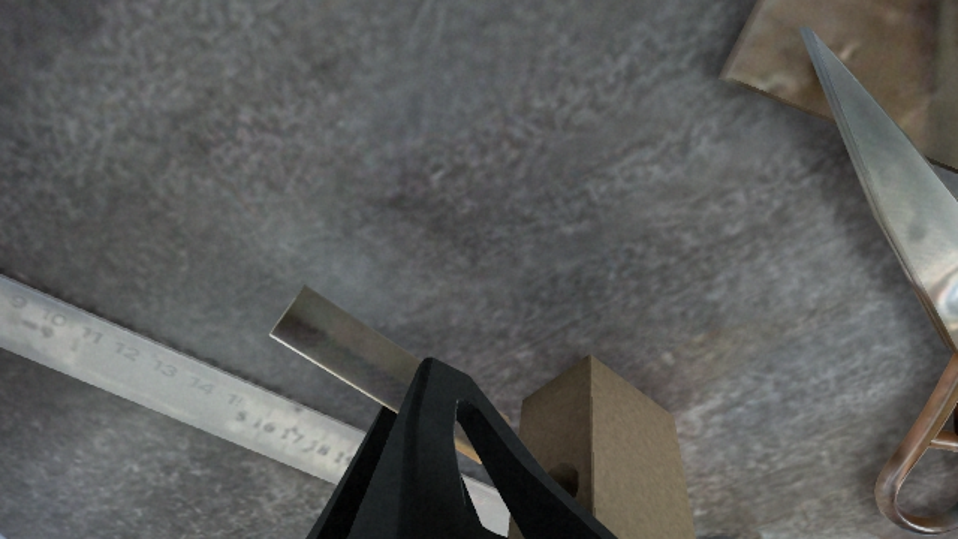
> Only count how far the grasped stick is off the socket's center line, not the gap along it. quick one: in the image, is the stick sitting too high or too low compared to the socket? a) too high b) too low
a

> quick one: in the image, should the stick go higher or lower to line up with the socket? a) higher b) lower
b

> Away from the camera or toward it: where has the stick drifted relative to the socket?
Away from it

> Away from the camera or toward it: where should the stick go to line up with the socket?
Toward it

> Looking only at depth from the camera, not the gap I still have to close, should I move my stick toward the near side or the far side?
Toward the near side.
